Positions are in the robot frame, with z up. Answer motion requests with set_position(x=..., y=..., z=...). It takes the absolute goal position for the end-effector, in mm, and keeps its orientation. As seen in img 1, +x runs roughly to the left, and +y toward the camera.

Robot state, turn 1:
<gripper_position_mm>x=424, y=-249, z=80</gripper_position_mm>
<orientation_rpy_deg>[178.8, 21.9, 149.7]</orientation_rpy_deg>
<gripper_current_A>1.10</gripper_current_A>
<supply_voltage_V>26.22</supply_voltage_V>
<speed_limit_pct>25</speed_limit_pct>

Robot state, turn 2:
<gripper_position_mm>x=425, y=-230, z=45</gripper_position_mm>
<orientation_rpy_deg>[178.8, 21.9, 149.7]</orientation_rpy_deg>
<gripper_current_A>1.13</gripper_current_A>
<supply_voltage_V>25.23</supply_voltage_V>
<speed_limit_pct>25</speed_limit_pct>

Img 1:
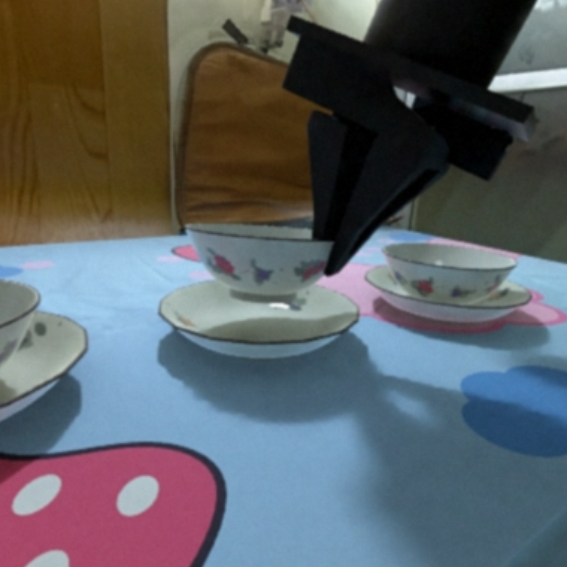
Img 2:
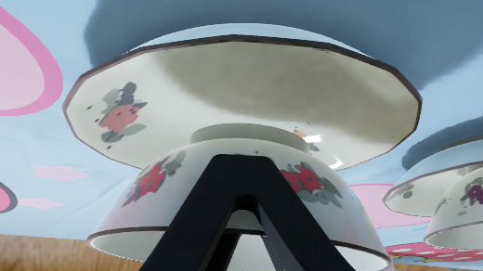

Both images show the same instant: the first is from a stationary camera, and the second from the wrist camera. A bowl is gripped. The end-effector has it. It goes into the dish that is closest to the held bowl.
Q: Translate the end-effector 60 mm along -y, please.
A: set_position(x=425, y=-290, z=45)
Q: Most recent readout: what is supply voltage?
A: 25.23 V
